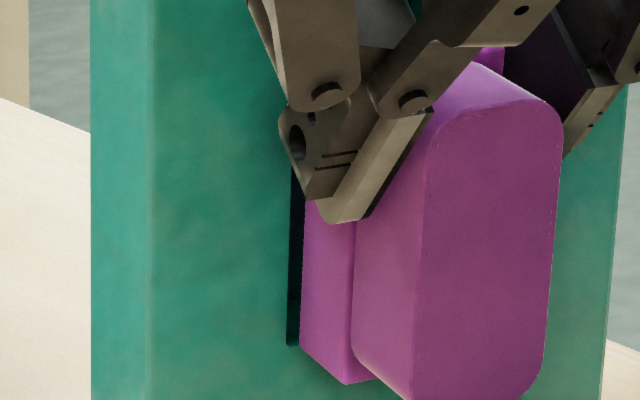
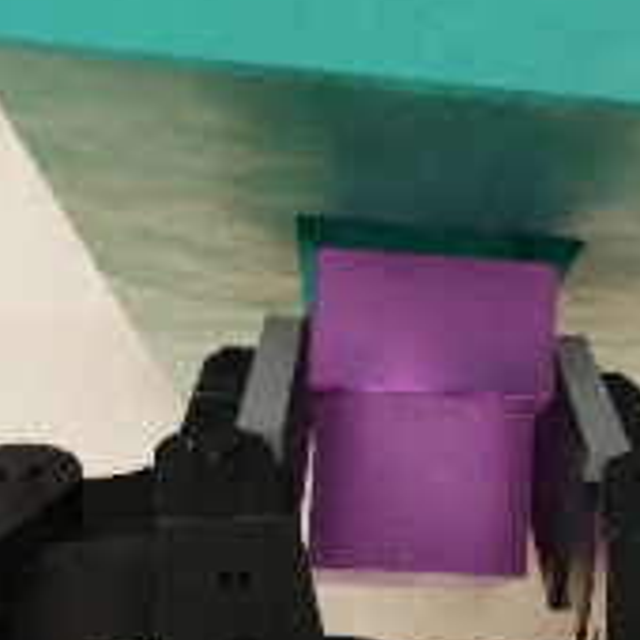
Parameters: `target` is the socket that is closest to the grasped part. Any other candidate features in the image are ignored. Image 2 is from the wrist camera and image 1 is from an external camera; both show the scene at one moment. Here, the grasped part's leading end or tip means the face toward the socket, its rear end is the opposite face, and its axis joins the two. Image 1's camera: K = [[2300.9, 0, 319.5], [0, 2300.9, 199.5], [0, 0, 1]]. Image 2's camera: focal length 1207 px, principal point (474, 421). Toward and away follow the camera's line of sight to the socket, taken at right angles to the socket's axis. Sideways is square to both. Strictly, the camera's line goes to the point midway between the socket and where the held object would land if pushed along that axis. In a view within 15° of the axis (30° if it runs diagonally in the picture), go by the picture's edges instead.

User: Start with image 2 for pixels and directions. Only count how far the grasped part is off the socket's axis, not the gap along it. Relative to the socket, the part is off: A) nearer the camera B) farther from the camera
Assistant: B
